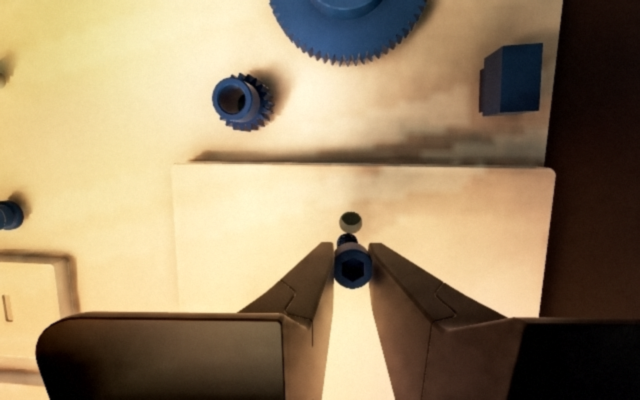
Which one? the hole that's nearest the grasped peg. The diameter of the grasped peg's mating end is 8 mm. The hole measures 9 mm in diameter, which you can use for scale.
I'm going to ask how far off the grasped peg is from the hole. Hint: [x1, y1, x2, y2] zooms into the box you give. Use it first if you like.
[300, 190, 400, 290]
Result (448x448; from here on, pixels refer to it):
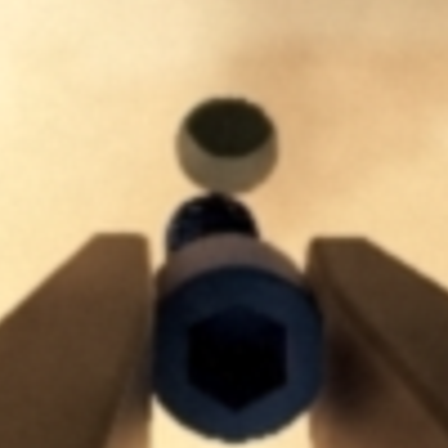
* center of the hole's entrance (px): (227,146)
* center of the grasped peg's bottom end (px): (211,237)
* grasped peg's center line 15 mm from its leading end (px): (223,293)
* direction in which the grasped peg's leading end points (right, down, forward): [0.02, -0.16, 0.99]
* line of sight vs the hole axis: 13 degrees
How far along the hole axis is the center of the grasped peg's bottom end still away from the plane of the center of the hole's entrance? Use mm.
Hard to tell from nearly end-on: probably 0 to 13 mm. A look from the side would help.
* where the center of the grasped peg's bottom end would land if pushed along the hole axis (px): (213,213)
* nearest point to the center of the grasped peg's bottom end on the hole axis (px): (225,166)
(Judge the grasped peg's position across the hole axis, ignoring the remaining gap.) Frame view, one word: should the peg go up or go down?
up
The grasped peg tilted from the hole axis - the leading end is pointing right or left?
left
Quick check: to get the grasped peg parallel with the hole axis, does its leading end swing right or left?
right
